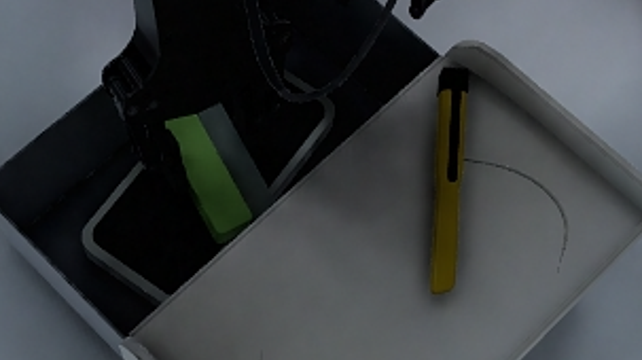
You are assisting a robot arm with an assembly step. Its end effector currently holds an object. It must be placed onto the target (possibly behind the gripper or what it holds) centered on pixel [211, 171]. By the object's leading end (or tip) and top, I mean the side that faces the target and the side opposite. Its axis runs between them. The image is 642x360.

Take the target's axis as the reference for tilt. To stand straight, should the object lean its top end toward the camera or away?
away

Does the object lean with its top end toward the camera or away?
toward
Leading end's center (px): (211, 165)
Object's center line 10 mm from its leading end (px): (212, 157)
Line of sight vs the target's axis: 32 degrees
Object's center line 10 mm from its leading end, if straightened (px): (211, 155)
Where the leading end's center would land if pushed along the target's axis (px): (211, 172)
